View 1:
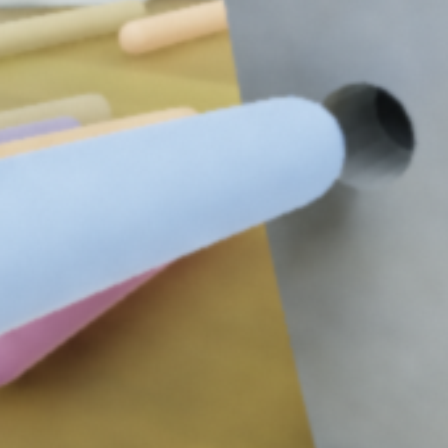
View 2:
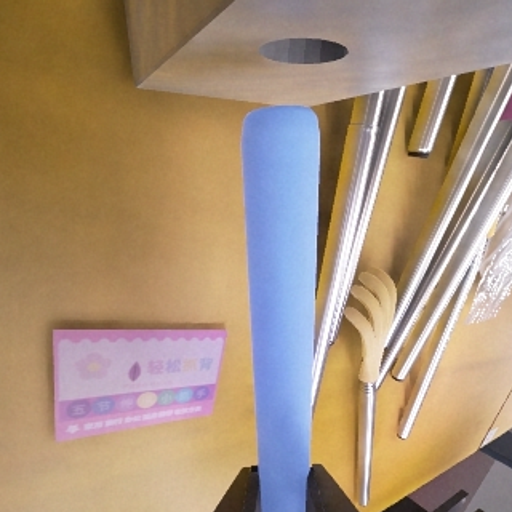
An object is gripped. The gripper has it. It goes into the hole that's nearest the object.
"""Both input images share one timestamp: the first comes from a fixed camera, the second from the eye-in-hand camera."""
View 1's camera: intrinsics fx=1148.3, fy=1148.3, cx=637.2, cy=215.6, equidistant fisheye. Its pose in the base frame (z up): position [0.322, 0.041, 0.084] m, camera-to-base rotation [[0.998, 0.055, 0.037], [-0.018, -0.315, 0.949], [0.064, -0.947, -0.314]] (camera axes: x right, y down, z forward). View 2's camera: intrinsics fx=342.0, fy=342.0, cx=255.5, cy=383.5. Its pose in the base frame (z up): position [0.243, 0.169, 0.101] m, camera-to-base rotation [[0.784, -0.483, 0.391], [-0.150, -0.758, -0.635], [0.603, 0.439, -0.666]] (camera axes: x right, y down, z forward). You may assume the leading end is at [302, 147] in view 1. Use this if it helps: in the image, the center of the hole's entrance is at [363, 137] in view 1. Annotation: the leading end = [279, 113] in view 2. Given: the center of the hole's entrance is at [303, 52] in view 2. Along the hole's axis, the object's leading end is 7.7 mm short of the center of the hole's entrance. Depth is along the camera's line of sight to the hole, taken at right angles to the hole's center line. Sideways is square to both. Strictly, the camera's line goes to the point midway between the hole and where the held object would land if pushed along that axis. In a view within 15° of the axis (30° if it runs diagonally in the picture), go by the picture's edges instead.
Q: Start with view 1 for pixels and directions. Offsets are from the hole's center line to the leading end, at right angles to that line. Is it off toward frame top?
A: Yes
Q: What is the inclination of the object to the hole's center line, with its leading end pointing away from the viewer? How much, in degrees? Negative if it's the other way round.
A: 4
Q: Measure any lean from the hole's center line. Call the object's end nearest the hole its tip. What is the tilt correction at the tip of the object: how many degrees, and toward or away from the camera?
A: 4° toward the camera
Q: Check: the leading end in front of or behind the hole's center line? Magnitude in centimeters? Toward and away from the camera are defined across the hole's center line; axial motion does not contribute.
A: 0.35 cm behind
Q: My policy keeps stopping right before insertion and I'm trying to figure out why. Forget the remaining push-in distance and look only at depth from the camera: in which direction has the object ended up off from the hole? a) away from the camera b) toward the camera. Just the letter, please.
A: a
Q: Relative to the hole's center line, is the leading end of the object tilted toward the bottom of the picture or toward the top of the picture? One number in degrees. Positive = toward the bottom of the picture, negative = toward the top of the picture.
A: 5
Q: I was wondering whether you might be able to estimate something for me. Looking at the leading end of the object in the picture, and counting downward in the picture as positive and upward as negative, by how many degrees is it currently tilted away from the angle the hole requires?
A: +5°
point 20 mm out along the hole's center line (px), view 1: [283, 181]
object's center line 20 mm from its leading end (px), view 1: [213, 175]
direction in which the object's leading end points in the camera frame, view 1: [0.19, -0.19, 0.96]
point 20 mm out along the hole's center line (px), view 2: [291, 201]
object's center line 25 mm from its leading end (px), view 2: [281, 277]
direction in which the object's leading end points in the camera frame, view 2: [-0.05, -0.89, -0.46]
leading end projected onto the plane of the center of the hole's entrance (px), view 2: [283, 46]
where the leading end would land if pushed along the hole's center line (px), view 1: [332, 132]
